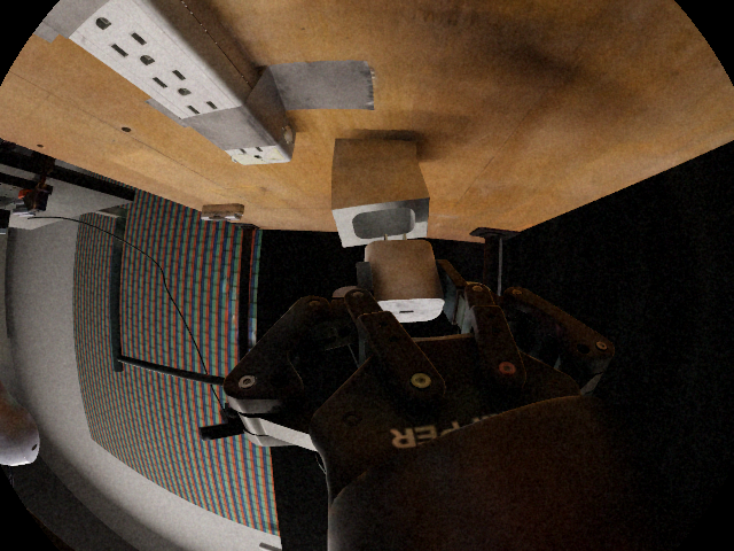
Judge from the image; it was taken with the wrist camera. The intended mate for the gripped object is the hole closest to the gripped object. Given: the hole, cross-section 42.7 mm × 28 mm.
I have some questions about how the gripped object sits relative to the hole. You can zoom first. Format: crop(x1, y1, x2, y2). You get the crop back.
crop(290, 180, 460, 350)
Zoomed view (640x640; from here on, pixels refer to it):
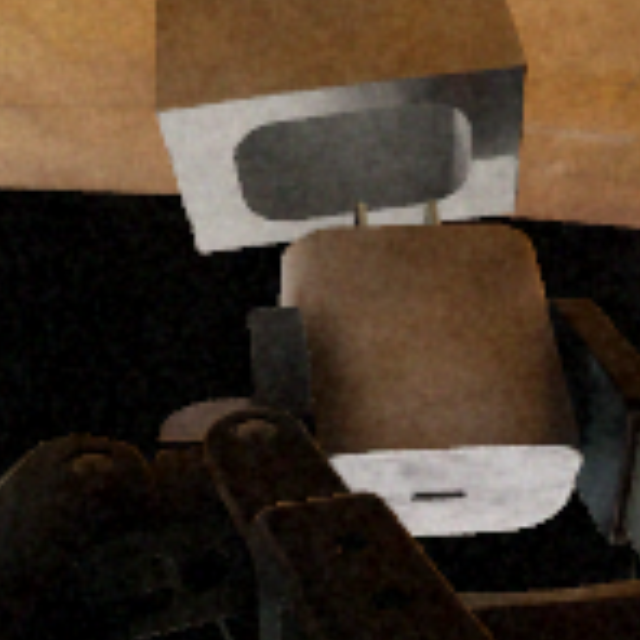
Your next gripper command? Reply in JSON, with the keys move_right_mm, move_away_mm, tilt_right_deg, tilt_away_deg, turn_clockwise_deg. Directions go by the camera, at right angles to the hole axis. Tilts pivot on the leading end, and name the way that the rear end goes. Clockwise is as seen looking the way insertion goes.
{"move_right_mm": -5.7, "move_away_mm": -1.6, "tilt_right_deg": 0, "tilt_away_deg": 4, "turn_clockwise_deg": -8}
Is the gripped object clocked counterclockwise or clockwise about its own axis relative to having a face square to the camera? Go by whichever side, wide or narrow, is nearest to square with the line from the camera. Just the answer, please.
Clockwise
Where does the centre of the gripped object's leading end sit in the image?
[394, 208]
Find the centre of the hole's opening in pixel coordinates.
[354, 165]
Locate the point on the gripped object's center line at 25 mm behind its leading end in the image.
[412, 319]
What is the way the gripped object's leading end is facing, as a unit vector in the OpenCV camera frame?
[-0.06, -0.81, 0.58]
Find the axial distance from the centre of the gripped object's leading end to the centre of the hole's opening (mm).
10 mm
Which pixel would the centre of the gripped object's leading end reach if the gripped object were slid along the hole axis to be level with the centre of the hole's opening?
[386, 165]
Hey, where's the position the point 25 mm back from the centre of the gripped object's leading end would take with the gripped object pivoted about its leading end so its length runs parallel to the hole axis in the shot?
[414, 325]
